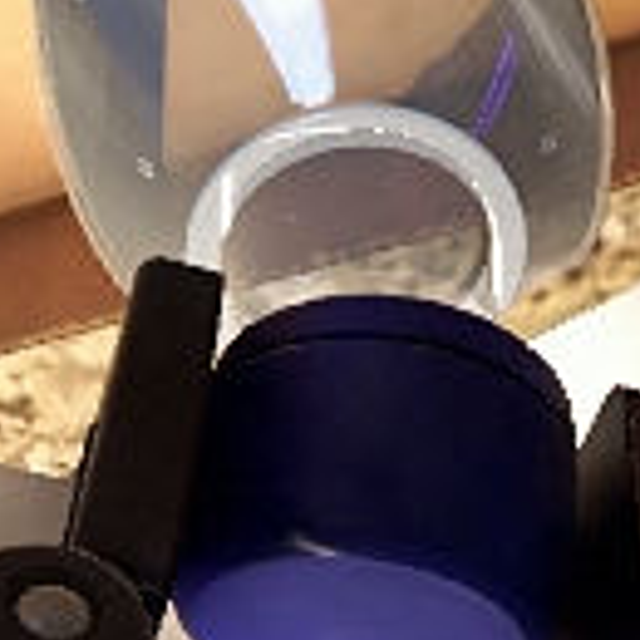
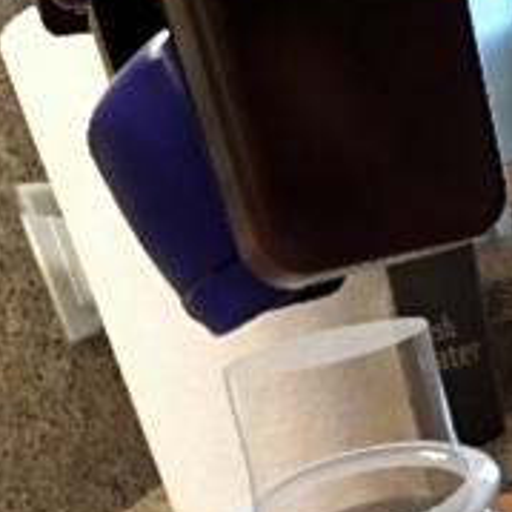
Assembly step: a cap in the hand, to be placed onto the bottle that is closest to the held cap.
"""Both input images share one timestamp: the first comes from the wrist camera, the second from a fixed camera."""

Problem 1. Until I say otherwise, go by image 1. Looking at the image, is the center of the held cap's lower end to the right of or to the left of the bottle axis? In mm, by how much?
0.9 mm right
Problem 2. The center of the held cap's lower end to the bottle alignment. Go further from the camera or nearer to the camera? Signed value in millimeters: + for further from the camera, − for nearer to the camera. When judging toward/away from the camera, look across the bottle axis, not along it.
3.0
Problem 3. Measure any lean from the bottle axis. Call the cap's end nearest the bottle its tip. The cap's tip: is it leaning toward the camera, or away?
toward
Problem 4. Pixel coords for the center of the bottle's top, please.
(376, 377)
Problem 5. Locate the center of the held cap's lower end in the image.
(392, 406)
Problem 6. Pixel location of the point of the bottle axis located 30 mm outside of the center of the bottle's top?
(415, 630)
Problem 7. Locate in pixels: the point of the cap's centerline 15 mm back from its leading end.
(369, 563)
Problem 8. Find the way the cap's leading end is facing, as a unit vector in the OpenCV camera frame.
[0.15, -0.78, 0.61]
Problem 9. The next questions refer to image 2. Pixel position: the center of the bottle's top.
(324, 344)
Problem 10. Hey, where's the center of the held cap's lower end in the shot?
(330, 263)
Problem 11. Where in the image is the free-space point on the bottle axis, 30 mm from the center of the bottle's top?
(244, 26)
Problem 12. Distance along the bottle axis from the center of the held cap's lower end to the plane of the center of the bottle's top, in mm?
7.9 mm
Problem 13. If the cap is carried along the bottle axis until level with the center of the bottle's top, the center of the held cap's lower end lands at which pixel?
(348, 336)
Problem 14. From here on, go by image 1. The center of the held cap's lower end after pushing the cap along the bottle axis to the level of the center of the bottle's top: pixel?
(382, 348)
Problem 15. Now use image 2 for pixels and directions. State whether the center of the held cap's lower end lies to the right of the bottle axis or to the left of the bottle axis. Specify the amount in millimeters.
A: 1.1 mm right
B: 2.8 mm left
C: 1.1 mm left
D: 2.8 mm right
D
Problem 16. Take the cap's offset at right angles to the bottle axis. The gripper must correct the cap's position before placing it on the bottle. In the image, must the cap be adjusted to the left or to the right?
To the left
